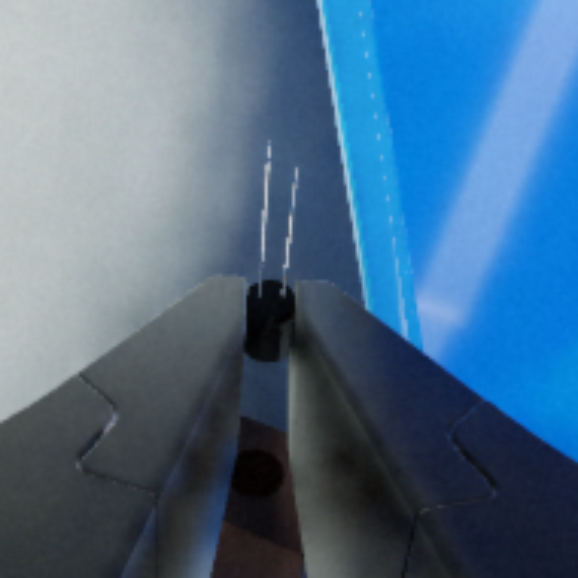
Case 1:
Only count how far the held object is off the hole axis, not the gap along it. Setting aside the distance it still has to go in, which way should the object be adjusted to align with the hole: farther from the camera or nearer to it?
Nearer

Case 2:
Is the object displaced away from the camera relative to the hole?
Yes

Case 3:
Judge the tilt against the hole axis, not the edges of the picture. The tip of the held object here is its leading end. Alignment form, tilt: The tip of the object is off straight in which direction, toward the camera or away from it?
The tip is off straight by 6° away from the camera.
